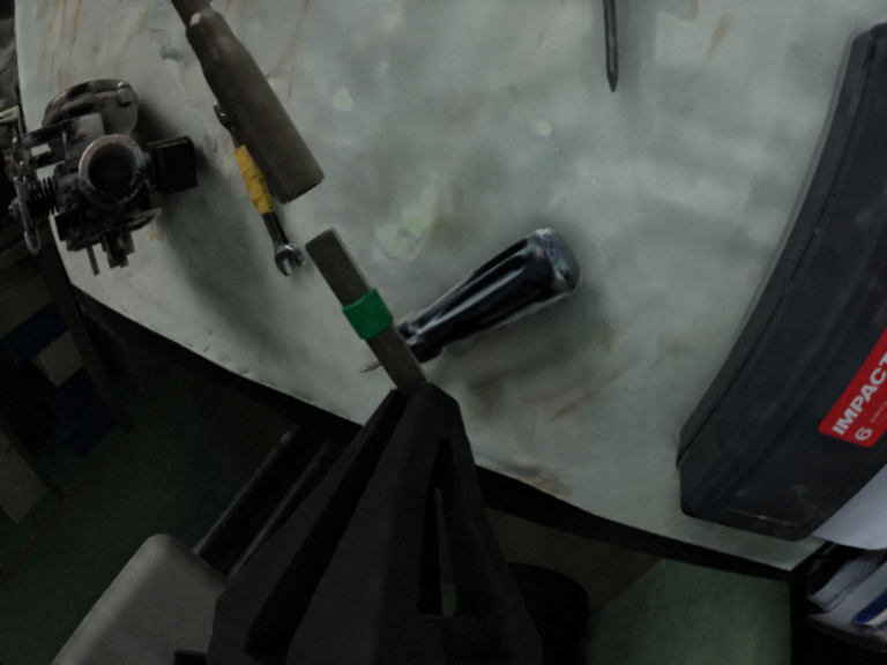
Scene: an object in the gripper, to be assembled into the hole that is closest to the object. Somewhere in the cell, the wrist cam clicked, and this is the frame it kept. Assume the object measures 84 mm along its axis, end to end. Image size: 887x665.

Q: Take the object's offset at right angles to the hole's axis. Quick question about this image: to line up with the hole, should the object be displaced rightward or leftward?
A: It should be displaced rightward.

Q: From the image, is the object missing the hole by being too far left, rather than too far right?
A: Yes

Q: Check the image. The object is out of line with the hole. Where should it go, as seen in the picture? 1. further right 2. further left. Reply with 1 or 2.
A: 1
